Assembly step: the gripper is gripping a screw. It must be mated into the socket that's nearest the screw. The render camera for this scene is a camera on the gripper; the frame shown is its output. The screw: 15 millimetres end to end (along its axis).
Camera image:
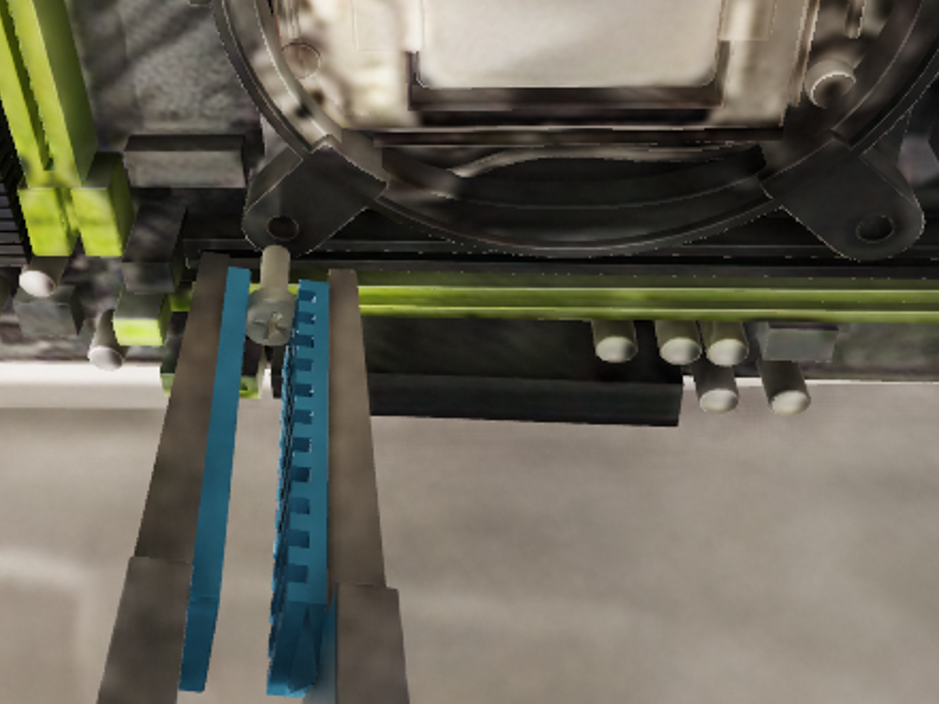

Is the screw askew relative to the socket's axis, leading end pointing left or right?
Left

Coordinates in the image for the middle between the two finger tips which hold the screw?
[271, 314]

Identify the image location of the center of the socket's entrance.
[282, 228]

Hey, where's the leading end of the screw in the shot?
[276, 254]

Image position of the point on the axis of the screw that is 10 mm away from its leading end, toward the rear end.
[272, 300]

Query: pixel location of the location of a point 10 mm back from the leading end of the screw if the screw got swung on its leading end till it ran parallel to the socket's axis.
[266, 305]

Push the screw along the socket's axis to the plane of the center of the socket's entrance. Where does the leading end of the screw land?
[277, 244]

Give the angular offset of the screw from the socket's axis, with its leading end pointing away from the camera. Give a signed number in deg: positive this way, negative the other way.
6

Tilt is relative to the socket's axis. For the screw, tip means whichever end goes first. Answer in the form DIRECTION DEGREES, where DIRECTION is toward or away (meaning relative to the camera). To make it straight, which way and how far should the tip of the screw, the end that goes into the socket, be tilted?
toward 6

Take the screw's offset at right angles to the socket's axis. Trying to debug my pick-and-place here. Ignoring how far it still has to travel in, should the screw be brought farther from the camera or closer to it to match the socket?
Closer

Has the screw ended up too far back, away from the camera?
Yes

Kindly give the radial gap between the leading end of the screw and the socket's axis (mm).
3.3
